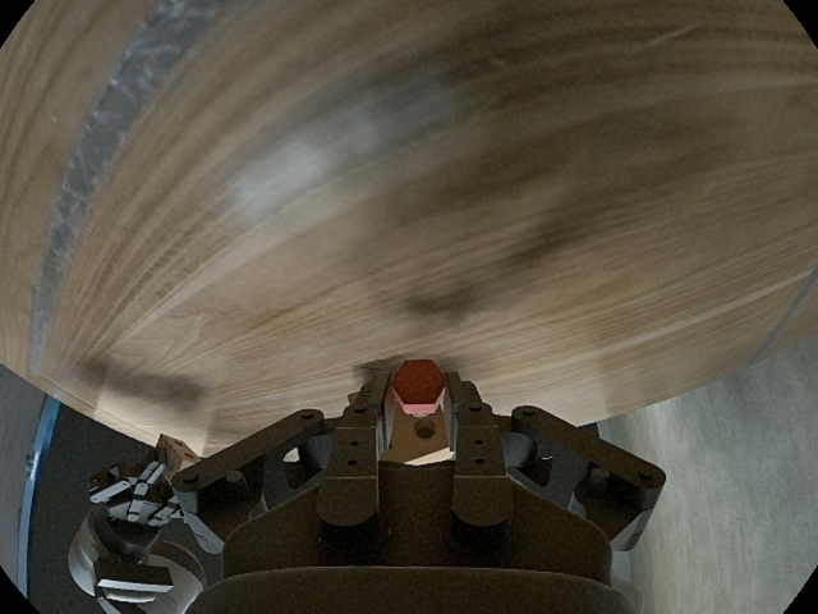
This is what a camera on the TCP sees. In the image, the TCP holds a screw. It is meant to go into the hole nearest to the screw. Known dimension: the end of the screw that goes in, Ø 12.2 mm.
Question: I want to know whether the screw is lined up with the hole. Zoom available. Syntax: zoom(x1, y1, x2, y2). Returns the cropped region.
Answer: zoom(390, 360, 520, 490)
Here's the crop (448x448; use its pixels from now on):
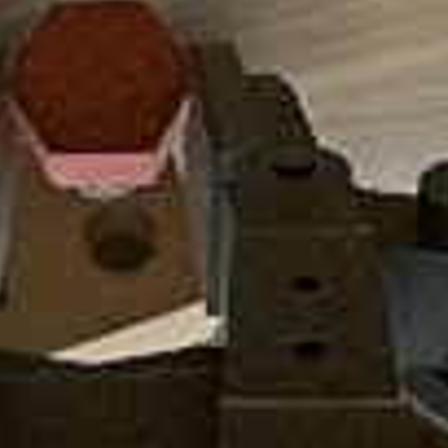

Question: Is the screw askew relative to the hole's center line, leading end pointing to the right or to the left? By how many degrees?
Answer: right, 1°

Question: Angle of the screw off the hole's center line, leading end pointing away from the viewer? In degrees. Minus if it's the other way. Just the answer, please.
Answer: 0

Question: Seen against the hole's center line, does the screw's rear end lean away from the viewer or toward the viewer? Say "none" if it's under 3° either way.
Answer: none

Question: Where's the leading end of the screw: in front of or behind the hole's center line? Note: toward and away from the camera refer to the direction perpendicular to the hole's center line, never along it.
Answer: behind

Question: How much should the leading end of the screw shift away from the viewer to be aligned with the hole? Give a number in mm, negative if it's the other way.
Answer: -3.6

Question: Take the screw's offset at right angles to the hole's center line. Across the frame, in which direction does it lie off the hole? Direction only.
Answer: left

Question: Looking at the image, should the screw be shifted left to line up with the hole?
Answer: No
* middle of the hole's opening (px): [120, 238]
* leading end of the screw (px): [105, 163]
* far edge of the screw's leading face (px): [105, 127]
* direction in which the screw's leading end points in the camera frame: [0.05, 0.60, 0.80]
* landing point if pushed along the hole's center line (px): [106, 219]
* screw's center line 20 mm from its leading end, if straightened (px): [104, 116]
